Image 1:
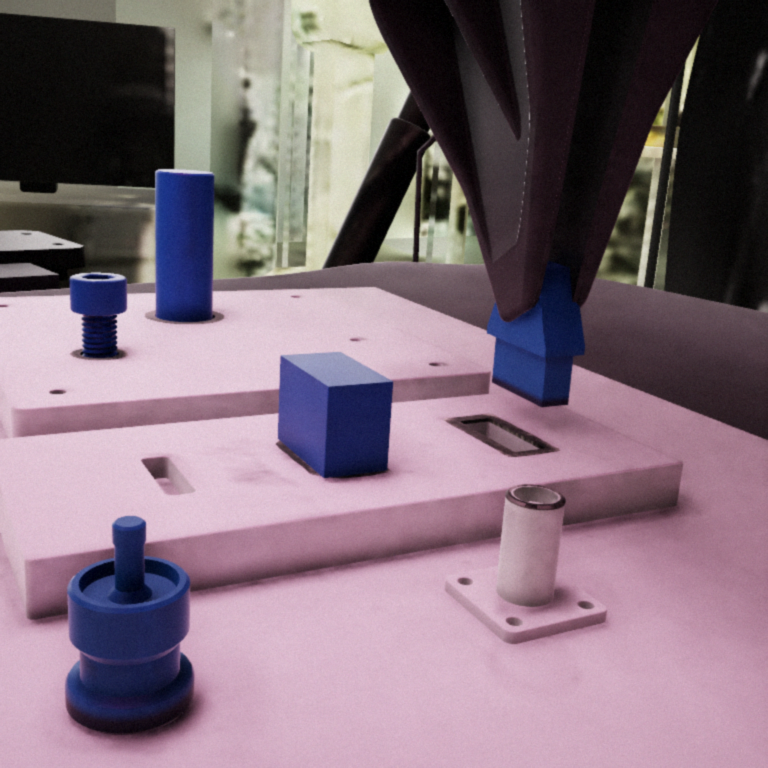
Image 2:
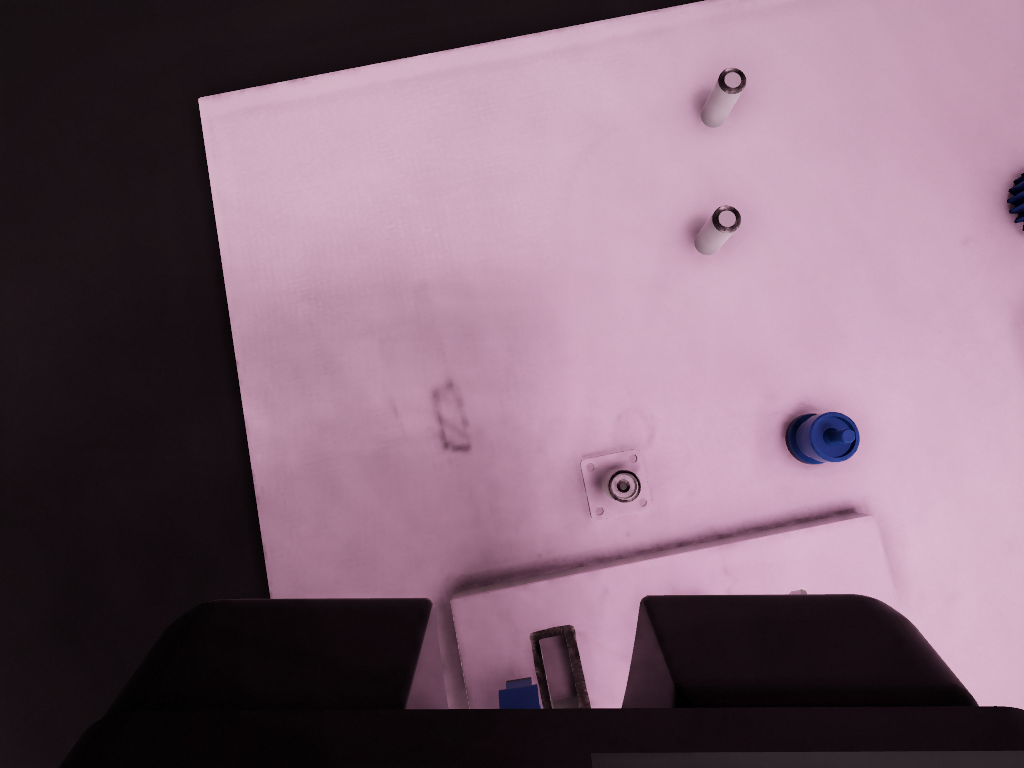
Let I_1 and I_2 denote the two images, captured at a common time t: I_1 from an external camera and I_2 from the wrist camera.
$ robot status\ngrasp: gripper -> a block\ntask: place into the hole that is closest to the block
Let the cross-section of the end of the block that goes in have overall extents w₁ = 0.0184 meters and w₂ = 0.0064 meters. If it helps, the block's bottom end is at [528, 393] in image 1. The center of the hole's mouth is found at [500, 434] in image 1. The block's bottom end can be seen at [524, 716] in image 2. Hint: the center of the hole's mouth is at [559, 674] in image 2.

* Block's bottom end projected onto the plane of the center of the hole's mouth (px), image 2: [524, 708]
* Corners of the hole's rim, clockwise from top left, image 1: [458, 421], [489, 417], [546, 448], [514, 452]
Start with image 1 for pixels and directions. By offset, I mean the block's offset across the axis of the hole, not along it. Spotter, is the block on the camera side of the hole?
No
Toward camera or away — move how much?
12 mm toward the camera.
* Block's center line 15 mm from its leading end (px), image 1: [535, 321]
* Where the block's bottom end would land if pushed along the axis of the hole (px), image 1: [525, 419]
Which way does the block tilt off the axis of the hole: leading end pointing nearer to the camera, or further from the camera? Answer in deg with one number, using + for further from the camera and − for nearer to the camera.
0.4
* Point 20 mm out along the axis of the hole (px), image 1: [511, 334]
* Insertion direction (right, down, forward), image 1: [-0.06, 0.96, 0.27]
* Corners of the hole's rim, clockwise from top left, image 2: [538, 639], [565, 633], [581, 709], [553, 715]
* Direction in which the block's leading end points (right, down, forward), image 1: [-0.05, 0.96, 0.27]
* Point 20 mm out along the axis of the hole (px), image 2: [564, 702]
